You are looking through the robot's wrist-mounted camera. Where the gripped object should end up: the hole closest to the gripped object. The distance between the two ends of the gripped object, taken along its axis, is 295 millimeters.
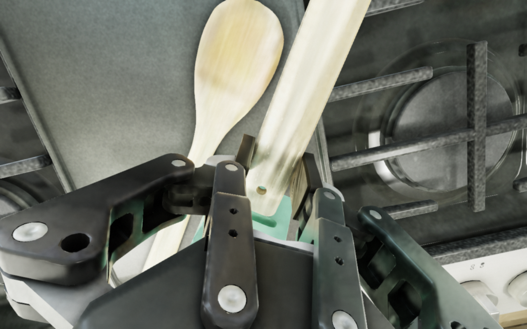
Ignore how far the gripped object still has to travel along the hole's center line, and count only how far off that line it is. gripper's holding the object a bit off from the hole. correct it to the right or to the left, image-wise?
to the right
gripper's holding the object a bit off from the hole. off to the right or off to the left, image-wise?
to the left
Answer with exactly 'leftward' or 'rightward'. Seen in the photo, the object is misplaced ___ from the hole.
leftward
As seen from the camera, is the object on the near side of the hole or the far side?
far
